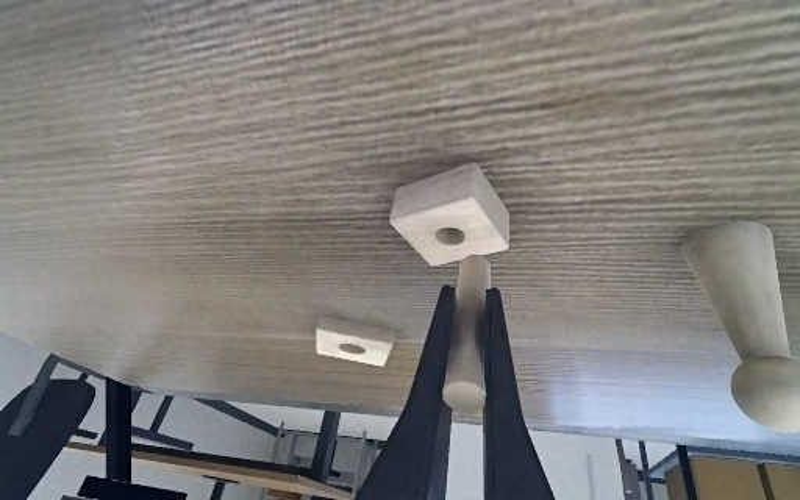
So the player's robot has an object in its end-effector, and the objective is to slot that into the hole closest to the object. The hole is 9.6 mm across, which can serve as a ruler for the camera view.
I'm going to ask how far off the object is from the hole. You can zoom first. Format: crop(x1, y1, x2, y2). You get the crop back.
crop(340, 170, 570, 400)
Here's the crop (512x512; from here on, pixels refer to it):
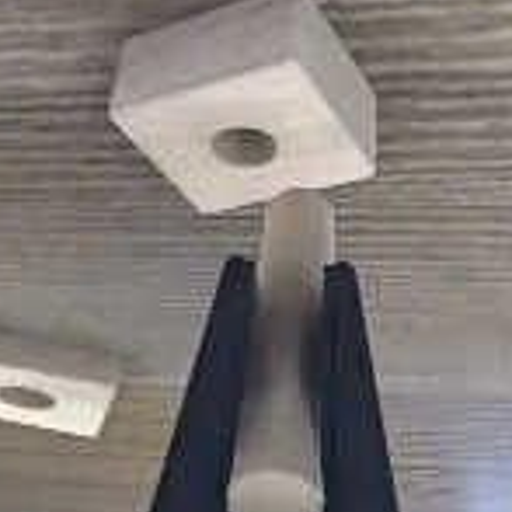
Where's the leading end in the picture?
(300, 213)
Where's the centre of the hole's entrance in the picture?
(243, 149)
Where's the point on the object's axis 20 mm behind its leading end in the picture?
(293, 307)
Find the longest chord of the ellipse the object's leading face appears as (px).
67 px
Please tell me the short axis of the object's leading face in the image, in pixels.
55 px
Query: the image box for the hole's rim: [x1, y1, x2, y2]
[210, 129, 276, 168]
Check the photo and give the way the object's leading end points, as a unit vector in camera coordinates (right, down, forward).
[0.19, -0.51, 0.84]
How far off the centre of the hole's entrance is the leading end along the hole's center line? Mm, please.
14 mm
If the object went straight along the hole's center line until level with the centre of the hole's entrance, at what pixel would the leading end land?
(304, 132)
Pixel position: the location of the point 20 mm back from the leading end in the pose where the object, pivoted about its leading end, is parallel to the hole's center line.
(292, 352)
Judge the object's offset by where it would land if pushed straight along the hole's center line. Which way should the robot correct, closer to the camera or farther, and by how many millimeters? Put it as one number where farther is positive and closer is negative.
+5 mm
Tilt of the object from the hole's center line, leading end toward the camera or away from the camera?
Away
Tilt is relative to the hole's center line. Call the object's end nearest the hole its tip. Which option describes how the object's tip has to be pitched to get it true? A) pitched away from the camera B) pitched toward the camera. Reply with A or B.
B
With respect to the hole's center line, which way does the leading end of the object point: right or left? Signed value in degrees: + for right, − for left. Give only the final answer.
1
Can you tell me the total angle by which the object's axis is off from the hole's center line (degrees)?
25 deg
